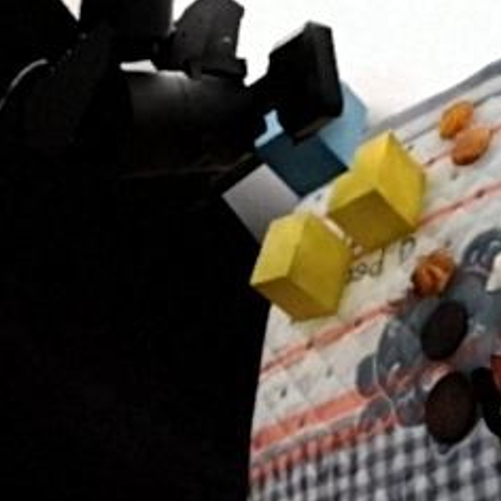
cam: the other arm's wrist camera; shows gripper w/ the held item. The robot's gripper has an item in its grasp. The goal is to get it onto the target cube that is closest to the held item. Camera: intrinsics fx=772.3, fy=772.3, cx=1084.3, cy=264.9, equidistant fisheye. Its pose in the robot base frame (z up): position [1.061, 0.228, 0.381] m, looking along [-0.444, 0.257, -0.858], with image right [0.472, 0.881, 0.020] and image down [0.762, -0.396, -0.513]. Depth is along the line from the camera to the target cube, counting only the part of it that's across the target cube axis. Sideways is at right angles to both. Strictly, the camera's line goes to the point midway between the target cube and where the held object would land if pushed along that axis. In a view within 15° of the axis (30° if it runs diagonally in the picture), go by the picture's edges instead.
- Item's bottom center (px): (333, 153)
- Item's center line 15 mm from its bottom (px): (322, 141)
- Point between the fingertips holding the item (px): (313, 125)
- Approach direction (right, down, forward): [-0.02, 0.51, 0.86]
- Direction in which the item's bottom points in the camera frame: [-0.03, 0.49, 0.87]
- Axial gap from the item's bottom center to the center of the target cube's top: 34.0 mm
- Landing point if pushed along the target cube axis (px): (359, 181)
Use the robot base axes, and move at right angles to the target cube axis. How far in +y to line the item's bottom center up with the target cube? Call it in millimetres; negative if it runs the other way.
-5.7
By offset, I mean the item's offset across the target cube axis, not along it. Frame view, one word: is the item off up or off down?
down
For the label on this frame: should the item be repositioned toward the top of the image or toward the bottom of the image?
Top
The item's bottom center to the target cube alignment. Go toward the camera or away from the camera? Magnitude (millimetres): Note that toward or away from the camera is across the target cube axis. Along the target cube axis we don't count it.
Can't tell exactly from this view: probably between 9.0 mm away and 25.0 mm away. I'd look again from closer, or from another side.
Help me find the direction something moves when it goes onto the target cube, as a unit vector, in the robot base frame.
[0.00, 0.00, -1.00]
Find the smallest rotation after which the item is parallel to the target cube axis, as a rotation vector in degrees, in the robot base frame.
[0, -1, 0]
